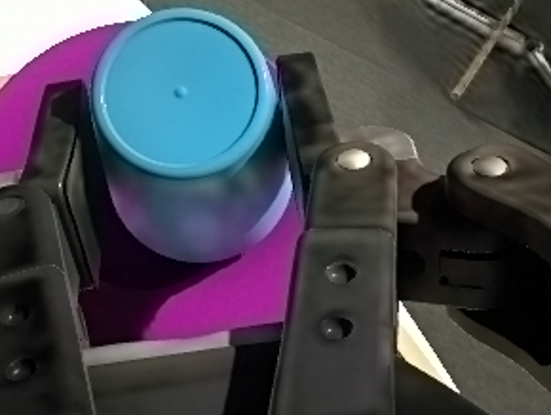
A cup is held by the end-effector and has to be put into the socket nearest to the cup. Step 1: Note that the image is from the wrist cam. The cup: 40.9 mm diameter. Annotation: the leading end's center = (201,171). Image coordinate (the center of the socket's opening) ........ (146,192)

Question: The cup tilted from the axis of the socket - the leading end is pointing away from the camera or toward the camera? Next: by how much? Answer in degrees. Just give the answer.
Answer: away, 1°
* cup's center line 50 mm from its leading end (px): (181,97)
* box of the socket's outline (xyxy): [49, 101, 242, 289]
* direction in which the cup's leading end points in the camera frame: [-0.01, 0.25, 0.97]
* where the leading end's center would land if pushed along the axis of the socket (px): (202,175)
